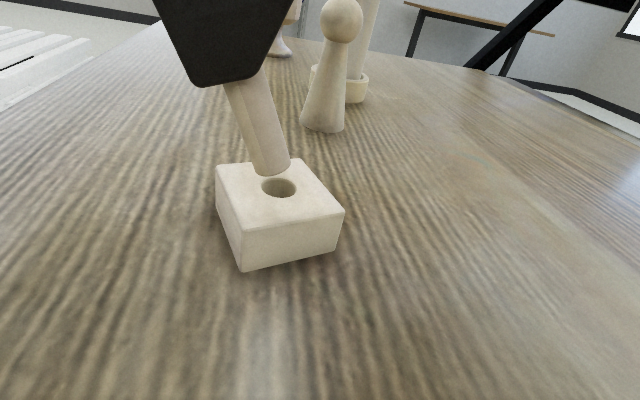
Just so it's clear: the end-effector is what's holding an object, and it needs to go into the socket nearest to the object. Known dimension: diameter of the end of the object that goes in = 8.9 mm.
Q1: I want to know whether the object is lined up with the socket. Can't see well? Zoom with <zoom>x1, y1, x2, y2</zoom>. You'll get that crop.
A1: <zoom>140, 0, 430, 290</zoom>
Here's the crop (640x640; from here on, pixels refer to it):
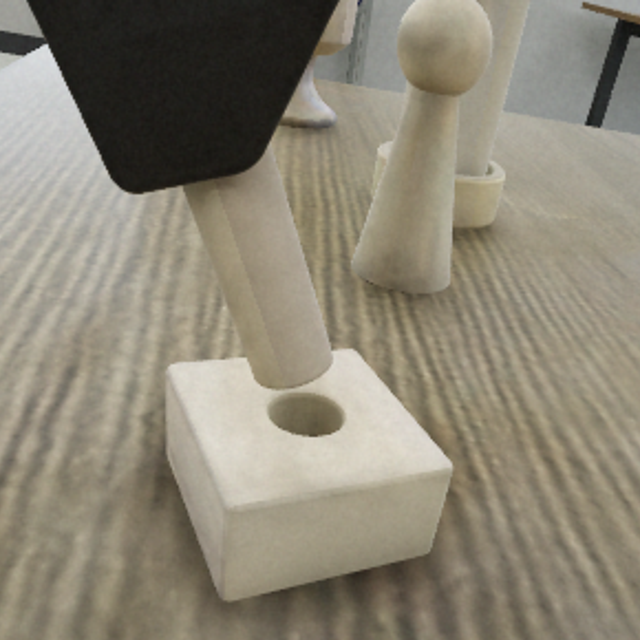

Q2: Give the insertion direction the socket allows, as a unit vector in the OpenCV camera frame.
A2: [-0.18, 0.81, 0.56]

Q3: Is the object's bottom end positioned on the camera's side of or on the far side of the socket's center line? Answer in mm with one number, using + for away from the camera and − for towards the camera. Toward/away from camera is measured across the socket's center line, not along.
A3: -9.2

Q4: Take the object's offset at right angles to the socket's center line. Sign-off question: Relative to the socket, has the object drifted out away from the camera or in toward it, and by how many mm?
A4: In toward the camera, 9.2 mm

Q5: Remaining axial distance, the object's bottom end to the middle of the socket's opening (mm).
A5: 11.1 mm

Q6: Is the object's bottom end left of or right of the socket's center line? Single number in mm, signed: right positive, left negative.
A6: -1.9

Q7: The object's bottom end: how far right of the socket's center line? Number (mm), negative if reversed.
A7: -1.9

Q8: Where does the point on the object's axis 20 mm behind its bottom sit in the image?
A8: (235, 184)

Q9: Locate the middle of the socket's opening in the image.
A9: (306, 411)

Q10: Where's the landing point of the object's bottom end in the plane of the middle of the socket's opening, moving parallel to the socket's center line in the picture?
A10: (285, 452)

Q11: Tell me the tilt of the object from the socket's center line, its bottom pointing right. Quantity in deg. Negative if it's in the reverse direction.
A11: +22

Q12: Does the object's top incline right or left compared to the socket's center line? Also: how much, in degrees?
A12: left, 22°

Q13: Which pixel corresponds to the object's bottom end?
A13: (295, 370)

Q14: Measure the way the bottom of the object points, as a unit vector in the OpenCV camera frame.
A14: [0.20, 0.80, 0.56]
